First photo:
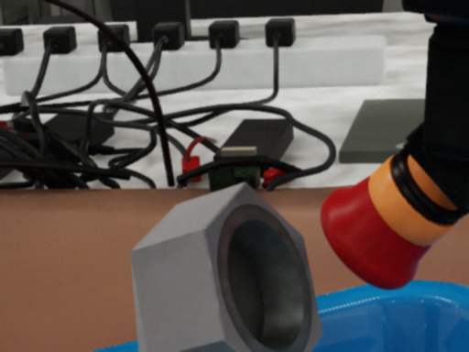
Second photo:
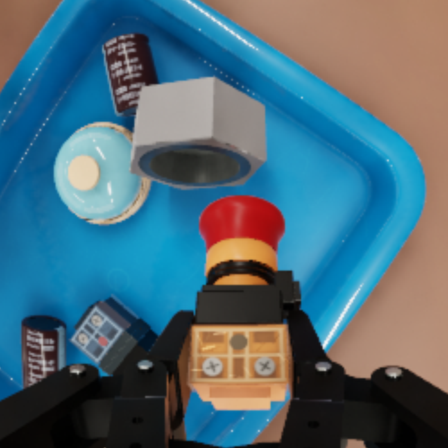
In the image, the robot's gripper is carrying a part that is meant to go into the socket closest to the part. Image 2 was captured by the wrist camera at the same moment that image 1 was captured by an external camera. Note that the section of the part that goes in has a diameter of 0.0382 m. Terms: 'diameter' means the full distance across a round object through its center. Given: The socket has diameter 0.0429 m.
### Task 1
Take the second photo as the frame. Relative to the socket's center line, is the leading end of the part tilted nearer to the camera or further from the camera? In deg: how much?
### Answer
22° further

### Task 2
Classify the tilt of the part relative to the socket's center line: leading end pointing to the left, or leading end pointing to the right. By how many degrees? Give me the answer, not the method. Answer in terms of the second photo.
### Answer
2° right

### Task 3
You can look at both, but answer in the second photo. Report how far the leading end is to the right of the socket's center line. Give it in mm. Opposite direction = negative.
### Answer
22.1

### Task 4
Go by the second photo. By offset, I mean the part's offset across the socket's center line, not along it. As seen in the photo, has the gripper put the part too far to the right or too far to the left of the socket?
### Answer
It has put it too far to the right.
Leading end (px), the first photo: x=360, y=245
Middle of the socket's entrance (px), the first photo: x=266, y=284
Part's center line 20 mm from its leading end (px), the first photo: x=401, y=209
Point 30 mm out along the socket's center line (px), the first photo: x=346, y=262
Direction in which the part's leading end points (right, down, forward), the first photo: [-0.61, 0.60, 0.52]
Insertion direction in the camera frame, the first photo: [-0.81, 0.27, 0.52]
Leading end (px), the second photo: x=242, y=218
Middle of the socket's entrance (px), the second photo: x=194, y=167
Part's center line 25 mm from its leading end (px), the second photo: x=241, y=266
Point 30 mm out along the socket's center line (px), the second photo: x=192, y=230
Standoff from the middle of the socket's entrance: 25.0 mm
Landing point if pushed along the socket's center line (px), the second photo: x=241, y=167
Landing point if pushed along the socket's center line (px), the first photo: x=296, y=263
